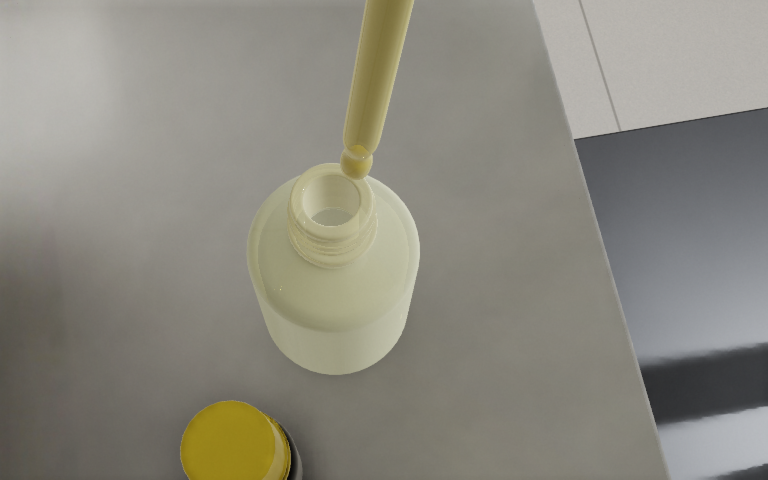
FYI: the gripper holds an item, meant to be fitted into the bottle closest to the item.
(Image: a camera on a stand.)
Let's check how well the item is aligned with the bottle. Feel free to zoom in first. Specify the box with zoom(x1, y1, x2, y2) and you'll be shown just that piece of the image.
zoom(240, 70, 410, 240)
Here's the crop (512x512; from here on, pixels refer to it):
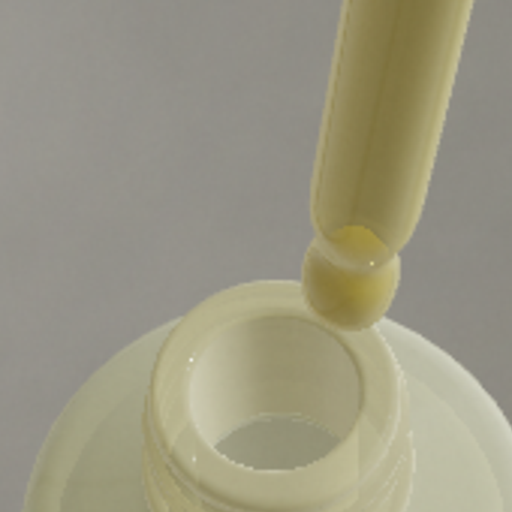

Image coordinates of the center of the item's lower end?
(343, 304)

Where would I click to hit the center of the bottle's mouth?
(274, 389)

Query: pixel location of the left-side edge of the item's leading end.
(299, 302)

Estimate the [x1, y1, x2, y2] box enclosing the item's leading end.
[300, 267, 387, 342]

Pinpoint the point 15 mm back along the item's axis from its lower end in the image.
(372, 169)

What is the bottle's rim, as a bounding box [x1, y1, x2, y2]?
[190, 313, 358, 468]

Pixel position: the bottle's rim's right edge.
(360, 388)

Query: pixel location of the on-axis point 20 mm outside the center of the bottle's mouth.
(269, 253)

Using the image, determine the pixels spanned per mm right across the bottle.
15.1

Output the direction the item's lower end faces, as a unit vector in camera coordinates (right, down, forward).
[-0.14, 0.46, 0.88]

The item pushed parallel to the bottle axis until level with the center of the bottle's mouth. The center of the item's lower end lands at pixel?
(342, 362)

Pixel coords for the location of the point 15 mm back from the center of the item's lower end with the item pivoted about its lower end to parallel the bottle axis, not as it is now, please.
(345, 192)

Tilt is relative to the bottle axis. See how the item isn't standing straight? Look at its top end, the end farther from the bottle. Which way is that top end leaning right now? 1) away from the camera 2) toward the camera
1

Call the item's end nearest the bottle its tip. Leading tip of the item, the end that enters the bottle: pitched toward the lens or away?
Toward the lens

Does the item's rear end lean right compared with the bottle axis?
Yes

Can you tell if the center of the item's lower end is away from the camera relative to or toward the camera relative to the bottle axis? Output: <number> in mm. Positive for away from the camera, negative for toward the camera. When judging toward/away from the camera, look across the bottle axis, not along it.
1.9

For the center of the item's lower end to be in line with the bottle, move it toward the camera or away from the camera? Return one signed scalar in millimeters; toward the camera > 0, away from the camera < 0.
1.9
